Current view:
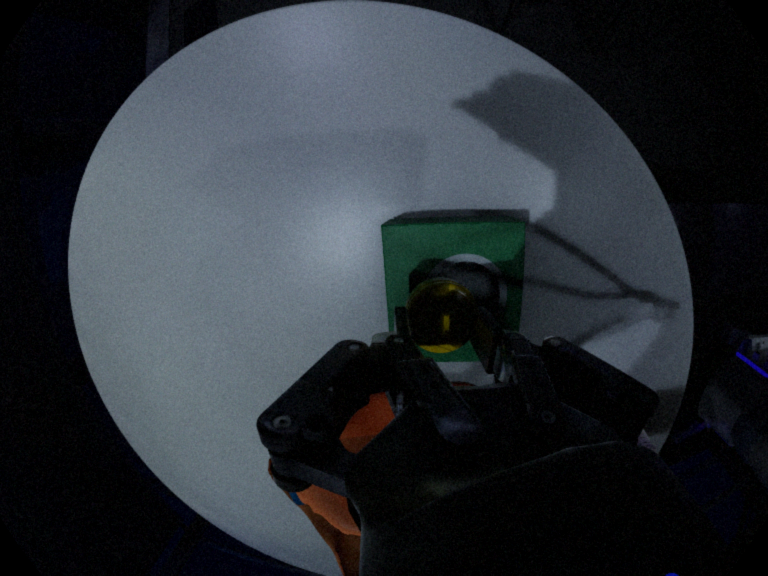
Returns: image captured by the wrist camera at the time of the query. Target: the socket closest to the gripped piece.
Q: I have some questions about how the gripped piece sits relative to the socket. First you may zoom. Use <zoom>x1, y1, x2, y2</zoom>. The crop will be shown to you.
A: <zoom>370, 200, 560, 390</zoom>
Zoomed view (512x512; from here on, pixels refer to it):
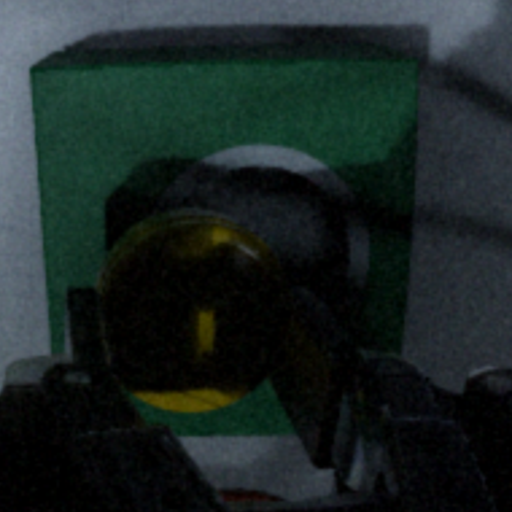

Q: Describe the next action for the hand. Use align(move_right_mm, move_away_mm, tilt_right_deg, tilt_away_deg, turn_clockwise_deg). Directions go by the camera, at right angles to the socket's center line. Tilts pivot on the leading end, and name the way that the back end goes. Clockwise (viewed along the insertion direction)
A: align(16.2, -4.9, -9, 4, 0)

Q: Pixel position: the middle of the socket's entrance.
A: (257, 258)

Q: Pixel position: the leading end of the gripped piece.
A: (186, 300)

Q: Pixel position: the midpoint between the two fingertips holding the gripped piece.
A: (185, 330)

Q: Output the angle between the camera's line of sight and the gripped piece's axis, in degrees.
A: 20

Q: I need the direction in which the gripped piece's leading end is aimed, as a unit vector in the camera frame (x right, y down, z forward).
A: [0.03, -0.23, 0.97]

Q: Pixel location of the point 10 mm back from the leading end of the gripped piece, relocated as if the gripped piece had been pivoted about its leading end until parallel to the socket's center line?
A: (186, 319)

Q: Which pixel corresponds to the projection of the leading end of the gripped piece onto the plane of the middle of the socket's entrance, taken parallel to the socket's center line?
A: (186, 286)

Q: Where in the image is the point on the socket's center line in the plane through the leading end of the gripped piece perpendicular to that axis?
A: (260, 270)

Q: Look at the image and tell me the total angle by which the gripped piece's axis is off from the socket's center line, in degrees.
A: 10
